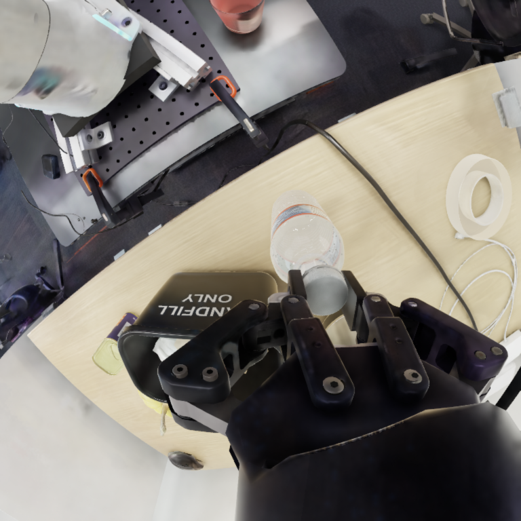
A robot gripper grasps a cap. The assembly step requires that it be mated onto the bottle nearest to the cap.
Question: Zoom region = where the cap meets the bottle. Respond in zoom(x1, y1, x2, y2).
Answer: zoom(240, 220, 360, 340)
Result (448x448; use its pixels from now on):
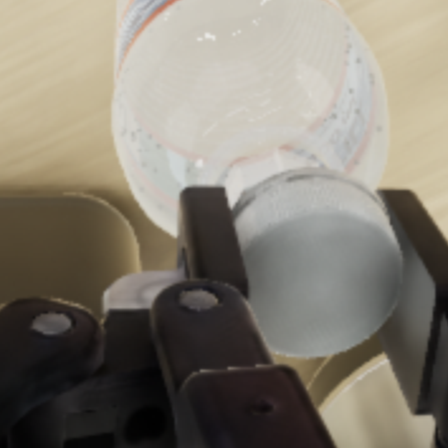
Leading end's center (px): (305, 247)
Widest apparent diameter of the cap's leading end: 178 px
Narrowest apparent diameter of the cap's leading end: 151 px
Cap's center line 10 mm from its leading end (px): (315, 280)
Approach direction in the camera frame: [0.04, -0.42, 0.91]
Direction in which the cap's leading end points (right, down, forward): [0.04, -0.42, 0.91]
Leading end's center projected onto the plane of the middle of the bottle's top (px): (281, 170)
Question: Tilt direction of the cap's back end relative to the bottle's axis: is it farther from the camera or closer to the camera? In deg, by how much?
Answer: 0°
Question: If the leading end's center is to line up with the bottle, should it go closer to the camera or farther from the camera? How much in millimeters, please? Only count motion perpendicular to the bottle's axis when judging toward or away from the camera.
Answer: 10.6 mm farther
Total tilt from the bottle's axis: 0°
